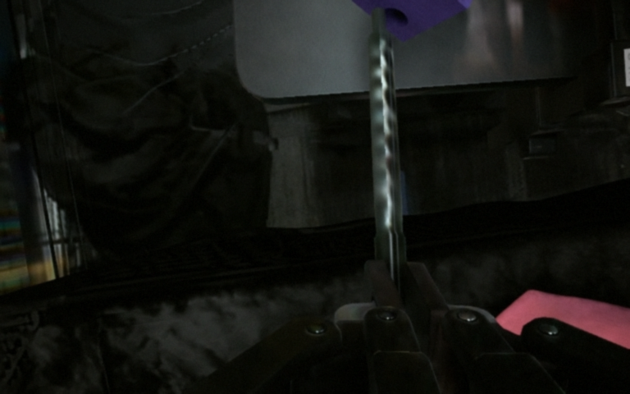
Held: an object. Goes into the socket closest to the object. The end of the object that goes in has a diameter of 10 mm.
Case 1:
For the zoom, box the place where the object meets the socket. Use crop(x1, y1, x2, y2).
crop(320, 0, 430, 110)
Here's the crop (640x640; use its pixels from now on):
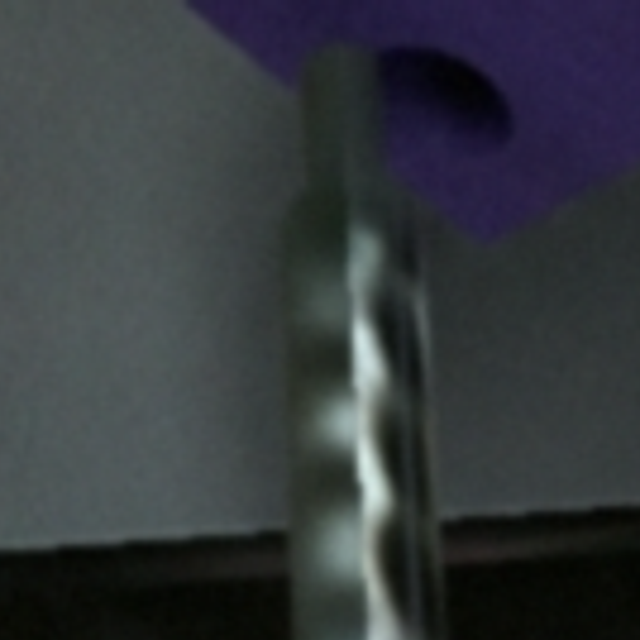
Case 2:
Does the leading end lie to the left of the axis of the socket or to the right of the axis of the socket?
left
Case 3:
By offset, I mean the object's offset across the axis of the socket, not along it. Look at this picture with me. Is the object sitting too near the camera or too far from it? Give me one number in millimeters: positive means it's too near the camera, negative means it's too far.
+2.5 mm
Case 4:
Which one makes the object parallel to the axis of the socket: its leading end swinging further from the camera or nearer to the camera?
nearer
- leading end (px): (340, 70)
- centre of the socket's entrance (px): (438, 103)
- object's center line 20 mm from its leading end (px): (352, 316)
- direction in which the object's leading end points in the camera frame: [0.00, -0.96, 0.29]
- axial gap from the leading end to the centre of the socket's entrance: 0.30 cm
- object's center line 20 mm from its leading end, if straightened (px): (221, 298)
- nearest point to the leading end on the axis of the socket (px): (421, 136)
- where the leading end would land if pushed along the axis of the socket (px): (358, 36)
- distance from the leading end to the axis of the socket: 0.77 cm
